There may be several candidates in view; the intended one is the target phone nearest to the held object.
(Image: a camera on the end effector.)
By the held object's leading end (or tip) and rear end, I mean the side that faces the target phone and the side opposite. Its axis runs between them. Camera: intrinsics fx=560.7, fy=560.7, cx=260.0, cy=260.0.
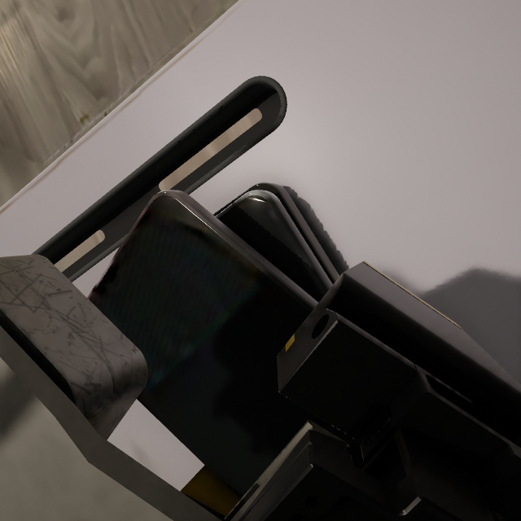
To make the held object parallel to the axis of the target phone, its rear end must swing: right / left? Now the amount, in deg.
1° left
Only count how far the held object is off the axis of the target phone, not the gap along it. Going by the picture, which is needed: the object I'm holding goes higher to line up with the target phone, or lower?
lower
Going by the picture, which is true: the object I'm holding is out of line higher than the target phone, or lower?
higher
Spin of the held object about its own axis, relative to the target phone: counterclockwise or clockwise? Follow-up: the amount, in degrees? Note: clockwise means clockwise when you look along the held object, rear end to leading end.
19° counterclockwise
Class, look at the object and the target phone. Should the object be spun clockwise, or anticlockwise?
clockwise
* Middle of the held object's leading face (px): [279, 395]
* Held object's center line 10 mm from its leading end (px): [269, 404]
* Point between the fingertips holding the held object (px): [281, 399]
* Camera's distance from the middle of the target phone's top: 22.1 cm
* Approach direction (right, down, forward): [0.36, -0.10, 0.93]
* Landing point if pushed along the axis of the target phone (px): [292, 382]
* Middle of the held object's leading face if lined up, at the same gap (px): [278, 409]
